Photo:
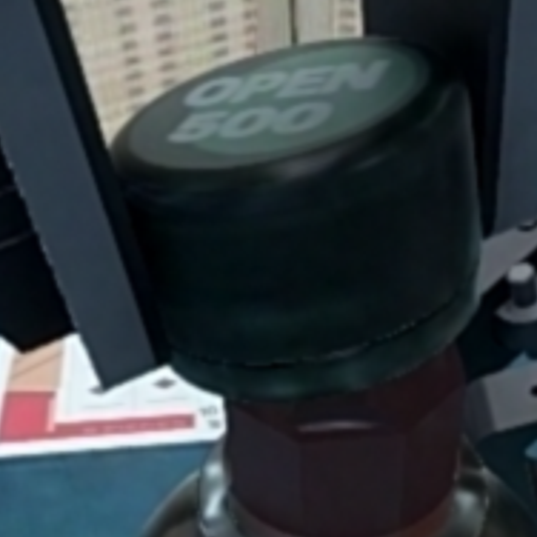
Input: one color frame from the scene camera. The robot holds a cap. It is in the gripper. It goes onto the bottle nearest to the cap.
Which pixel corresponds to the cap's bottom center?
(316, 305)
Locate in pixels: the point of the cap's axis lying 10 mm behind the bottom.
(295, 204)
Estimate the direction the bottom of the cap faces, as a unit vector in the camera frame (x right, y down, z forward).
[0.23, 0.74, 0.63]
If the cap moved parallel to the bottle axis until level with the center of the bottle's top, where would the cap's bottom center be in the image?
(318, 365)
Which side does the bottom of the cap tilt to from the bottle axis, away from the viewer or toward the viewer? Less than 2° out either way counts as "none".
toward
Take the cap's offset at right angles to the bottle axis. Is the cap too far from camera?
No
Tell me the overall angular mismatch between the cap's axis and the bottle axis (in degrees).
11°
